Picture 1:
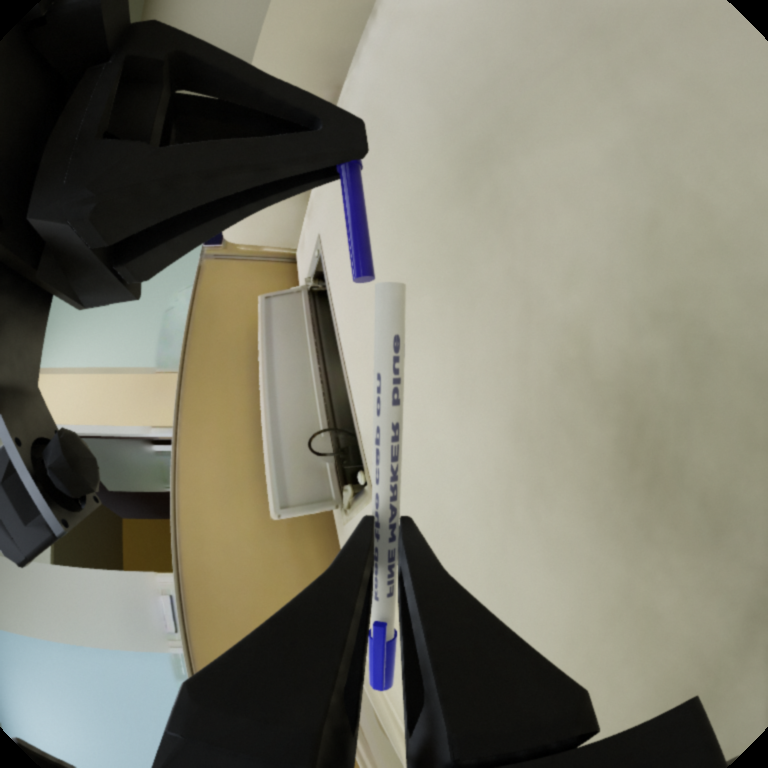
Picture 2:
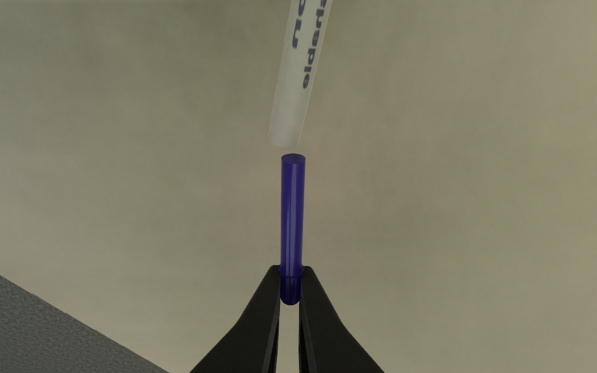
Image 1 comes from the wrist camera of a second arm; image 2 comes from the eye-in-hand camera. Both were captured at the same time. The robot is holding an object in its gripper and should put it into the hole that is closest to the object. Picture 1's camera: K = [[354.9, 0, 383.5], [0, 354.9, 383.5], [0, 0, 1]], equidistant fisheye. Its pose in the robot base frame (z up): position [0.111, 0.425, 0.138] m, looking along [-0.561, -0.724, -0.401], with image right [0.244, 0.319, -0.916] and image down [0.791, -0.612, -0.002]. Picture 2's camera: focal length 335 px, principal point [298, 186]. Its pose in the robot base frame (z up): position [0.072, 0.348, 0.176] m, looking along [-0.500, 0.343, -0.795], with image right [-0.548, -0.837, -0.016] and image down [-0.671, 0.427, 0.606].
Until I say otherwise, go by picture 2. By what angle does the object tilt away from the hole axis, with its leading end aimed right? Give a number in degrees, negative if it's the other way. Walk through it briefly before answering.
Leading end at [293, 158]
30 mm back along its center line: [291, 252]
If it were straight, that would be at [273, 244]
The difference has a component of 18.4 px right
At about 3.41 px/mm, that's 18.4 / 3.41 = 5.4 mm
Its tail end leans asin(5.4 / 30) = 10° that way, so its leading end points left
=> -10
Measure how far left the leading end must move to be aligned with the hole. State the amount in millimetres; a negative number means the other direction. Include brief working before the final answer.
Leading end at [293, 158], hole at [283, 139]
Gap along the axis ≈ 1.2 mm
Pushed straight in, it lands at [294, 154]
Its miss has a component of 13.5 px right
Scale that way ≈ 4.0 px/mm
Offset = 13.5 / 4.0 = 3.4 mm
=> 3.4
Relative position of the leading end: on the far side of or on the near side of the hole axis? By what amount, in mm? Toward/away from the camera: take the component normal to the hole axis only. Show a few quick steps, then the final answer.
Picture 2: leading end at [293, 158], hole at [283, 139]
Picture 1: leading end at [364, 279], hole at [390, 284]
Let g be the gap along the axis, d the offset away from picture 2's camera, and s the offset to the right in picture 2
s ≈ 3.4 mm
In picture 2 it looks 4.0 mm out along the axis: 0.89 g - 0.46 d + 0.01 s = 4.0
In picture 1 it looks -7.0 mm across the axis (right is positive): 0.88 d - 0.47 s = -7.0
Solving: g = 1.3 mm, d = -6.1 mm
=> 6.1 mm to the near side
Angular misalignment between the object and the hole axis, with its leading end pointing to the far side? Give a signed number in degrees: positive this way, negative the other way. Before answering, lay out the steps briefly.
Leading end at [293, 158]
30 mm back along its center line: [291, 252]
If it were straight, that would be at [273, 244]
The difference has a component of 5.8 px to the near side
At about 2.48 px/mm, that's 5.8 / 2.48 = 2.3 mm
Its tail end leans asin(2.3 / 30) = 4° that way, so its leading end points to the far side
=> 4
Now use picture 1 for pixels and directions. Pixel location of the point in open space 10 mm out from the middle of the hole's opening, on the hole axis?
[391, 248]
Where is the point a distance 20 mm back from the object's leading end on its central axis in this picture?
[355, 214]
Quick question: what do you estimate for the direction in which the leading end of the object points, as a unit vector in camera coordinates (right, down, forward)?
[0.13, 0.99, 0.00]
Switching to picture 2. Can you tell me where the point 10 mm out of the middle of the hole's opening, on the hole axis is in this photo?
[277, 171]
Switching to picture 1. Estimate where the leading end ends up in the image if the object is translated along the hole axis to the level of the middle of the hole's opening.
[364, 284]
